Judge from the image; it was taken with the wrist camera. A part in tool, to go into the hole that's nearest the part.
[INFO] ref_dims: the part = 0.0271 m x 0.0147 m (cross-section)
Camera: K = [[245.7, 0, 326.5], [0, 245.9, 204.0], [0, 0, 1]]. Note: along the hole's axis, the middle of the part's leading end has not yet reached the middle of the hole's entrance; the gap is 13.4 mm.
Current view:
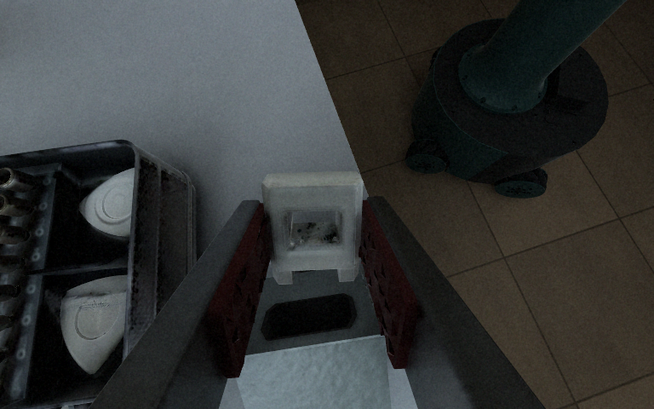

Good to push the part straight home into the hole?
Not yet. Swing the part's tail end 6 degrees left and 9 degrees farther from the camera, pivoting on its leading end. Shift the part 4.5 mm left and 1.2 mm closer to the camera. Then guide it straight in.

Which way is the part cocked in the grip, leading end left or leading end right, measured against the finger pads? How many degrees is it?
0 degrees

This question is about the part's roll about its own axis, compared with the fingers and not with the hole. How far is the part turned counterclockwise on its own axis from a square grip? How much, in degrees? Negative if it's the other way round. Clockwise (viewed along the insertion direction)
0

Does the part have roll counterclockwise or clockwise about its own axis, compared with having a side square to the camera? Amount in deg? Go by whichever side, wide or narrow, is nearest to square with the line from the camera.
clockwise, 1 degree
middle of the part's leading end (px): (316, 274)
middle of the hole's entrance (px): (309, 314)
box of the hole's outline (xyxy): [265, 295, 352, 337]
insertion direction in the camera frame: [0.14, 0.96, 0.26]
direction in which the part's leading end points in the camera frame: [0.02, 0.92, 0.39]
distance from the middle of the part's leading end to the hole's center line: 4.7 mm
